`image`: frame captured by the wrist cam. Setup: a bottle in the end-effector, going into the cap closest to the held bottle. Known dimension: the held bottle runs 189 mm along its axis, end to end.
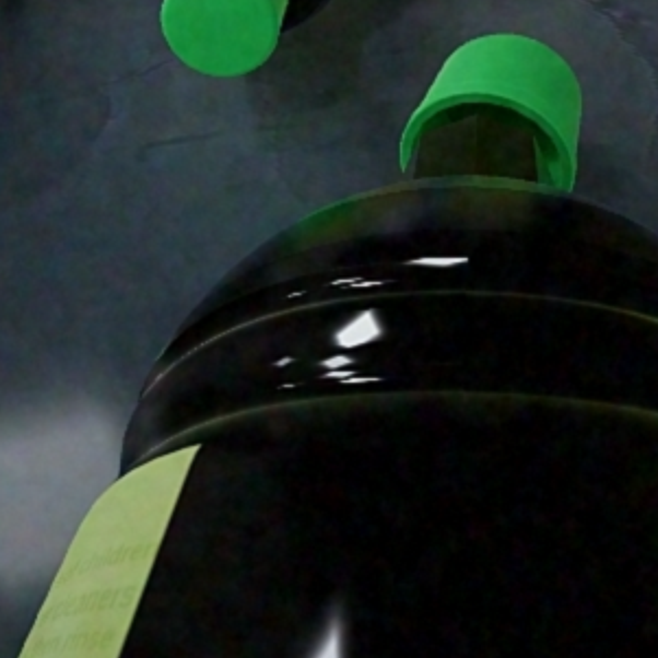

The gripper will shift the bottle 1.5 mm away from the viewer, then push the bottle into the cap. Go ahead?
No. Tilt the bottle's back end 9.1° to the left and 7.2° away from the viewer, pivoting on its leading end. Then make that move, and push it straight in.
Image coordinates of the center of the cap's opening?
x=485, y=167
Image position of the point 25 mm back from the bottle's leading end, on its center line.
x=474, y=276
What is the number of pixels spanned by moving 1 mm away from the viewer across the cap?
4.6
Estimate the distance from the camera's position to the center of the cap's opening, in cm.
13.9 cm
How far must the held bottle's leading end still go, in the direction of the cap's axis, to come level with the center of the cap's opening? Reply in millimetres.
6.2 mm
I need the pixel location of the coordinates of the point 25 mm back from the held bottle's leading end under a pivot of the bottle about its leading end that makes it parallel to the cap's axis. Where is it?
x=440, y=283
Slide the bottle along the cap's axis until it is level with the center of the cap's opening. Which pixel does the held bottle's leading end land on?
x=484, y=160
